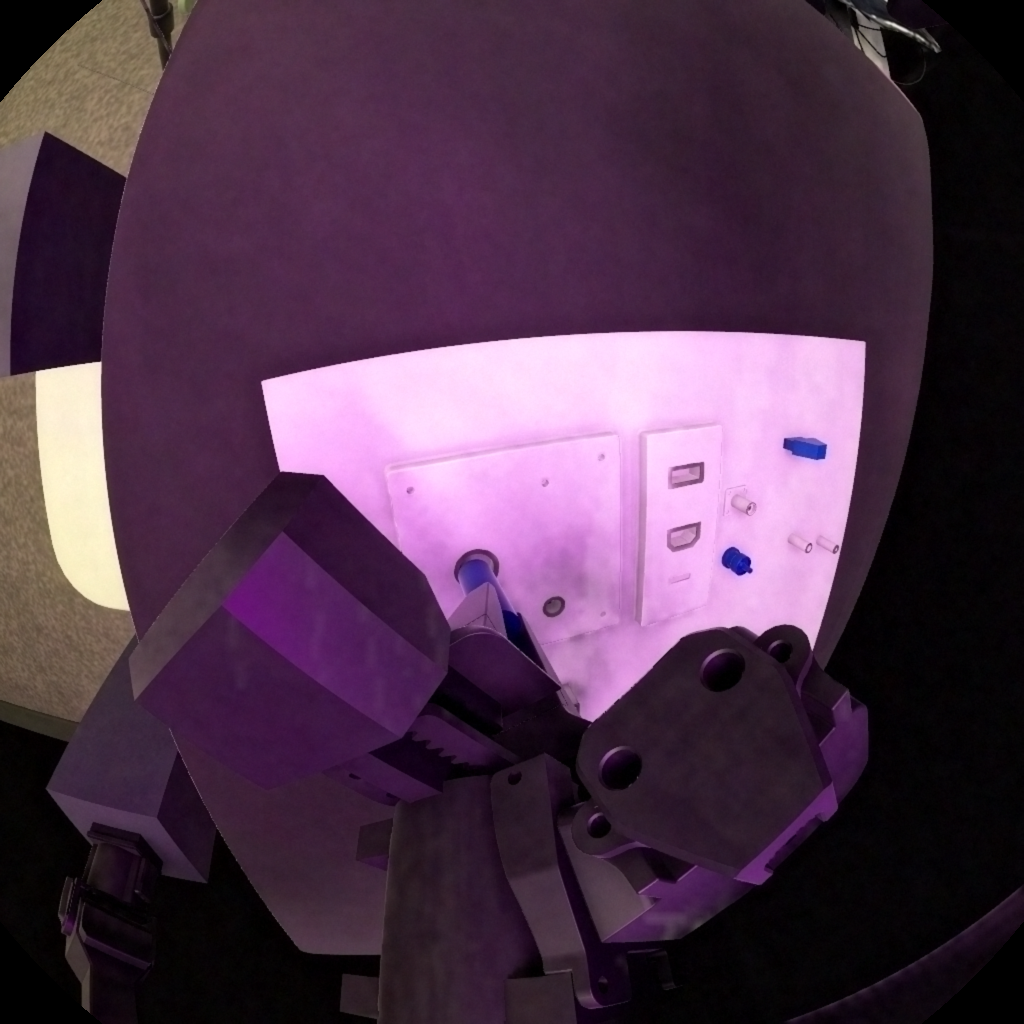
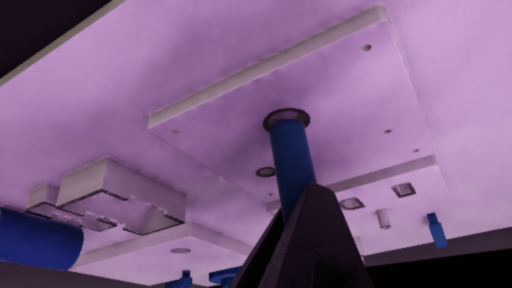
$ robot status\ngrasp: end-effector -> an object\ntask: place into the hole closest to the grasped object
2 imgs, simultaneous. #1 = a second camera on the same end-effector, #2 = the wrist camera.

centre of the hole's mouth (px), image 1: (476, 570)
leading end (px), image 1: (474, 574)
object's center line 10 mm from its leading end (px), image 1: (479, 583)
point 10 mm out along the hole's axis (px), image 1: (481, 580)
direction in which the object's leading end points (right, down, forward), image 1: [-0.27, -0.29, 0.92]
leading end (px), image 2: (286, 128)
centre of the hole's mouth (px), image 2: (286, 122)
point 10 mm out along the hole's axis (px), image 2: (288, 140)
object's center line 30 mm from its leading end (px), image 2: (298, 189)
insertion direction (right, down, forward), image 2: [-0.06, -0.85, 0.53]
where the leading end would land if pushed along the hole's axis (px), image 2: (285, 120)
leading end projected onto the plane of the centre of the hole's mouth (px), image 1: (473, 569)
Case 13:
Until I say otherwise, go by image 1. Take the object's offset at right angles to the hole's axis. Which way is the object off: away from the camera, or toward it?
toward
